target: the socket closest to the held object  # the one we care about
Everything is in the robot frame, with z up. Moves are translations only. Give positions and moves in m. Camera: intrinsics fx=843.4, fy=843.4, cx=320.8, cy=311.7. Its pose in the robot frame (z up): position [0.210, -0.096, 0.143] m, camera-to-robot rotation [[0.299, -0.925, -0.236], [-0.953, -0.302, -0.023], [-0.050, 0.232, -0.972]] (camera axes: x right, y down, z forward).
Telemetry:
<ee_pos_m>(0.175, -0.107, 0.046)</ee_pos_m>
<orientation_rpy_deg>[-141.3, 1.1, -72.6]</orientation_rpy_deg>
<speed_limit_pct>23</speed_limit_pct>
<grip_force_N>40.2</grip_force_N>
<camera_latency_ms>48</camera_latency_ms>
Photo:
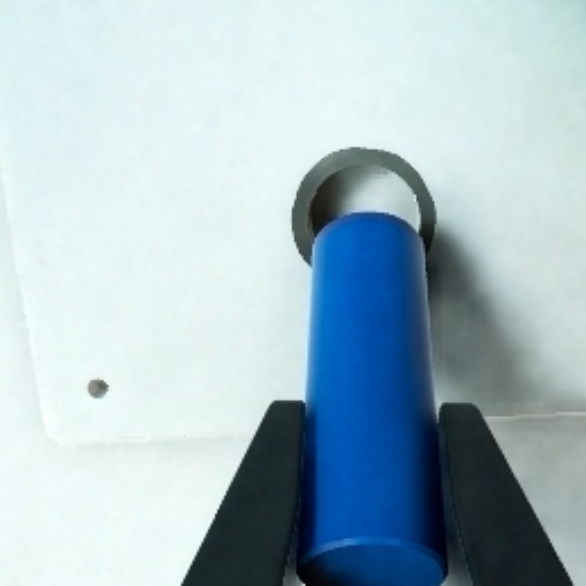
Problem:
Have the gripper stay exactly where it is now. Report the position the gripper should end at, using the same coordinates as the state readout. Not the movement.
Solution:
(0.175, -0.107, 0.046)
